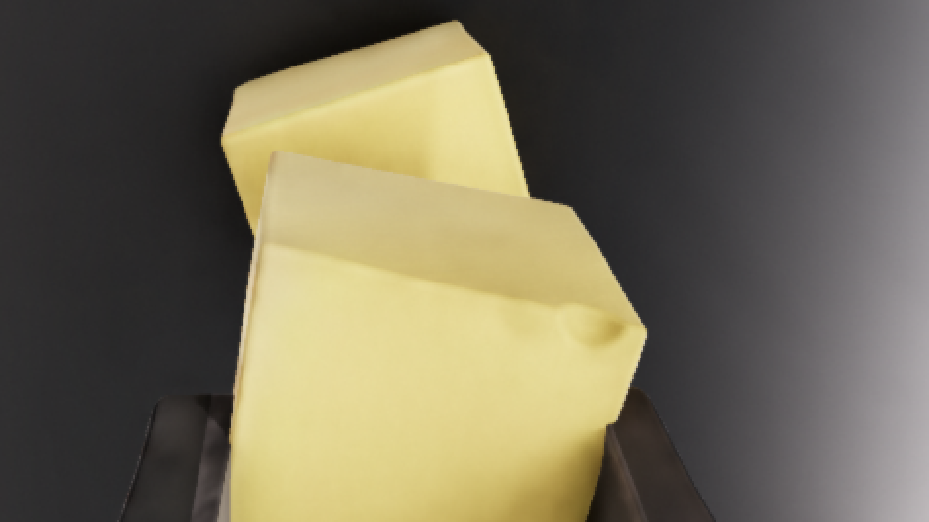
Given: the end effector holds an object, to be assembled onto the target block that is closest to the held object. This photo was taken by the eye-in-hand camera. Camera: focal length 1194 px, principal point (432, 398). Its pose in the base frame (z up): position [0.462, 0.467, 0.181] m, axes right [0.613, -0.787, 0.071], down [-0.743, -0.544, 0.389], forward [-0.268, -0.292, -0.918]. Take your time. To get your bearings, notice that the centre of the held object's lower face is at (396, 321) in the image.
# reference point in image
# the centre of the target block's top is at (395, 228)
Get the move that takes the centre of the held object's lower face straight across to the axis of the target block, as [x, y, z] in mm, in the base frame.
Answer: [5.6, 3.5, 0.0]

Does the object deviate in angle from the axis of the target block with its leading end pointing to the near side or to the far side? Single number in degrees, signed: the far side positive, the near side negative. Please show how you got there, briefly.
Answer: If it were straight, the object would be seen about 19° from end-on
It's seen about 22° from end-on
Its rear end leans 22 - 19 = 3° to the far side, so its leading end points to the near side
Final answer: -3

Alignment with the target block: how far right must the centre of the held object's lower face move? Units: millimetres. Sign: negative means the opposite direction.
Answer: 1.5

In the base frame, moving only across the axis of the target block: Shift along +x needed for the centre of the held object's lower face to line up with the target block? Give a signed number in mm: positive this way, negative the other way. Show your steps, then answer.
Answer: Move right ≈ 1.5 mm, along [0.71, -0.70, 0.00]
Move to the far side ≈ -6.4 mm, along [-0.70, -0.71, 0.00]
x: 1.5 × 0.71 + -6.4 × -0.7 = 5.5 mm
Final answer: 5.5

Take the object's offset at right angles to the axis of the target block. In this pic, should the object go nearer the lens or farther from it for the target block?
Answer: Nearer

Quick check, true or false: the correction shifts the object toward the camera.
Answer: True

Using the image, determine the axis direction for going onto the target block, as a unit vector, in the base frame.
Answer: [0.00, 0.00, -1.00]

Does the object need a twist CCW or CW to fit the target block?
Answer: It needs a 27° twist CCW.

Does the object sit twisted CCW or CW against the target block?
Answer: It sits twisted 27° CW.

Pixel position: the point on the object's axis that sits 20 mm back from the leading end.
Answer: (407, 397)

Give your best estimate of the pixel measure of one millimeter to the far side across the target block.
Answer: 7.8

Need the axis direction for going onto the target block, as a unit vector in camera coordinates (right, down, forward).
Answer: [-0.07, -0.39, 0.92]

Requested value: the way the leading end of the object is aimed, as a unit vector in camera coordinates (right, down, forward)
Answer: [-0.08, -0.43, 0.90]

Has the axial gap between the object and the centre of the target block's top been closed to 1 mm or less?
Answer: No

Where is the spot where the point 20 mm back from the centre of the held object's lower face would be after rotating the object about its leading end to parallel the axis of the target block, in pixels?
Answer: (405, 388)

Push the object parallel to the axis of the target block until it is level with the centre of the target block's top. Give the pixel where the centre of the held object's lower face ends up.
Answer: (390, 279)
